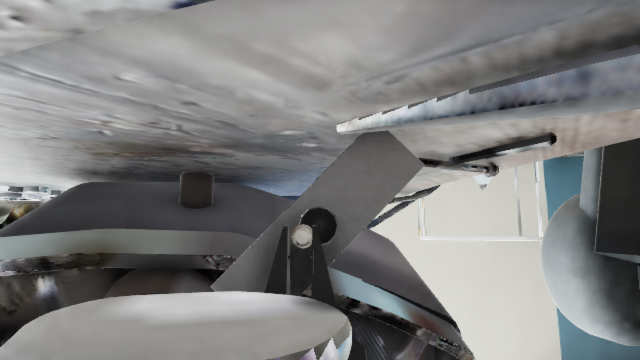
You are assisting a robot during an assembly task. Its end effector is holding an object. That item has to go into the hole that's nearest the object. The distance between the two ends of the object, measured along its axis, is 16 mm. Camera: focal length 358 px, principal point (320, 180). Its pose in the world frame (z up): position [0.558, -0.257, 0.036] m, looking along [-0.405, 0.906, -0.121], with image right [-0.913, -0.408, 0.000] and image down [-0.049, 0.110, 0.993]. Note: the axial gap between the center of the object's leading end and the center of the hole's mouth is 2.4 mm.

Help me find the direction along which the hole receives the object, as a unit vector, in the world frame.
[-0.38, 0.92, 0.00]
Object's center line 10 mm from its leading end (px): (302, 236)
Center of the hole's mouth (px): (318, 226)
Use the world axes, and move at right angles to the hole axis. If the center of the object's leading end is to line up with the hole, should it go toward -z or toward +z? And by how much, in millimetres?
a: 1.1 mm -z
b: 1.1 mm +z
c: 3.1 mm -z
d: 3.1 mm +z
c
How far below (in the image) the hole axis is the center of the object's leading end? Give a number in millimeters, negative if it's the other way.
3.1
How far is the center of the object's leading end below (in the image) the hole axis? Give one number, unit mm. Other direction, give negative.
3.1
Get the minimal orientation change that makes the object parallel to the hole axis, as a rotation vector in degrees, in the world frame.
[0, 0, 0]
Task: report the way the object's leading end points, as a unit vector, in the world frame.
[-0.38, 0.92, 0.01]
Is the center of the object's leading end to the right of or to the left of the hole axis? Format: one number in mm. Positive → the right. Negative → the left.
-5.0
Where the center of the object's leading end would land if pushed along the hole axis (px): (303, 235)
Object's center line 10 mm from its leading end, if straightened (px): (302, 237)
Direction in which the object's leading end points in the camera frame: [-0.03, 0.13, 0.99]
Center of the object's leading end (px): (303, 236)
